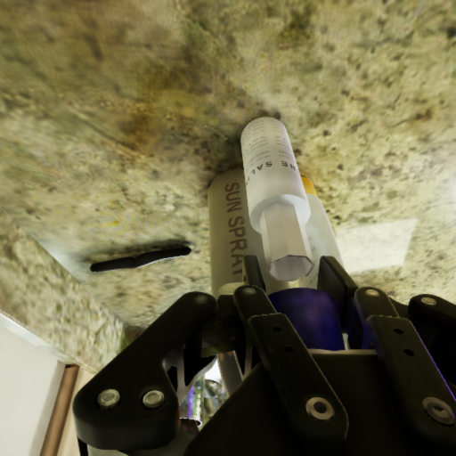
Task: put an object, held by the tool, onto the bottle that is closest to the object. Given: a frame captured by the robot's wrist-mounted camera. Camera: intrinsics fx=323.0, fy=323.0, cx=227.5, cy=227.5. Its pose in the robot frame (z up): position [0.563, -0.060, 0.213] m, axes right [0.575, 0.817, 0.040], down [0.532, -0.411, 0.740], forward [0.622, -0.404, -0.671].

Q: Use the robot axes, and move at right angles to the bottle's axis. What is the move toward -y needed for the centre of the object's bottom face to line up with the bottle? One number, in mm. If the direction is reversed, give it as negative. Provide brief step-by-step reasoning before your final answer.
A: Move to the right ≈ 1.1 mm, along [0.35, 0.94, 0.00]
Move away from the viewer ≈ -0.5 mm, along [0.94, -0.35, 0.00]
y: 1.1 × 0.94 + -0.5 × -0.35 = 1.2 mm
Answer: -1.2
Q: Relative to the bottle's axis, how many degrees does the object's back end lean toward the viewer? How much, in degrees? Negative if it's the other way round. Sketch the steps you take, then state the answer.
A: If it were straight, the object would be seen about 63° from end-on
It's seen about 63° from end-on
Its back end leans 63 - 63 = 0°
Answer: 0
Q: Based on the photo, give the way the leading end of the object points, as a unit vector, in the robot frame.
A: [0.02, 0.05, -1.00]
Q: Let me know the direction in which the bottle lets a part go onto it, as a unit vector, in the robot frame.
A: [0.00, 0.00, -1.00]
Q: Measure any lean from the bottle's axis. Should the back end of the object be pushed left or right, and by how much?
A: Right, 3°
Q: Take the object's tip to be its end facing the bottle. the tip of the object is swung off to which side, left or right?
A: right
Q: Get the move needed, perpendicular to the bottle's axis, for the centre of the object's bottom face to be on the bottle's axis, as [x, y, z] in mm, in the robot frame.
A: [0.0, 1.2, 0.0]
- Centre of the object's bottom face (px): (296, 306)
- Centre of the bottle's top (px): (290, 268)
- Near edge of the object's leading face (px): (291, 287)
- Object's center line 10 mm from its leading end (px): (298, 327)
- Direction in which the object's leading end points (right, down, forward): [0.01, -0.75, 0.66]
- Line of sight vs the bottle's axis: 56°
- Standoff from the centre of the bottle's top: 20.6 mm
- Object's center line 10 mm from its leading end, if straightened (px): (300, 327)
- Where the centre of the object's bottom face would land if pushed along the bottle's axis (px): (288, 269)
